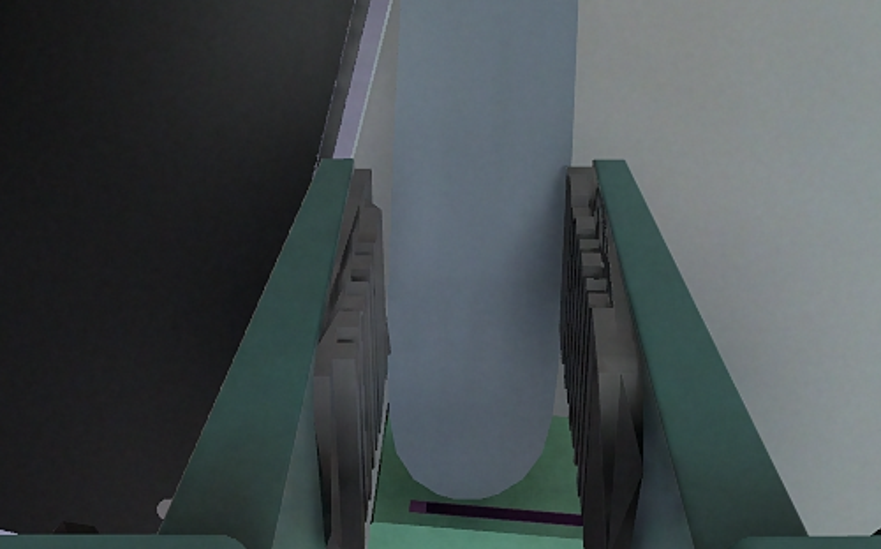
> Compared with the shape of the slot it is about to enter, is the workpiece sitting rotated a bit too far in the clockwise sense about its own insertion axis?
No
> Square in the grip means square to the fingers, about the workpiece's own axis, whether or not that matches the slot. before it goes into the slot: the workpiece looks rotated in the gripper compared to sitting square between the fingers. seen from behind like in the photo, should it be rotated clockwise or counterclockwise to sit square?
clockwise
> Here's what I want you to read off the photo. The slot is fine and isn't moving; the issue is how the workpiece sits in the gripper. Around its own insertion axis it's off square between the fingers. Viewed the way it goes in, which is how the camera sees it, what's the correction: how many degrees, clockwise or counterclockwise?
1.6 degrees clockwise
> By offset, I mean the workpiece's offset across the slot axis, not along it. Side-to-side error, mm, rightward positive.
-6.2 mm
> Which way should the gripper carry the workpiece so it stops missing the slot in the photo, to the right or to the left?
It should carry it to the right.
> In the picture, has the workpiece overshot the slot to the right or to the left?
It has overshot to the left.
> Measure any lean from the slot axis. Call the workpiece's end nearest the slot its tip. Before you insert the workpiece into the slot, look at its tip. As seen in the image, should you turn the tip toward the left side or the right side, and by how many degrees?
The left side, 2.7 degrees
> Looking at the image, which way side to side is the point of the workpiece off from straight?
Right
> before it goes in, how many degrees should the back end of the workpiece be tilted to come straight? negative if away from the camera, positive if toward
-8.7°
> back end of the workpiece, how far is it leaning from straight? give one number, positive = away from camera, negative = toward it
-8.7°
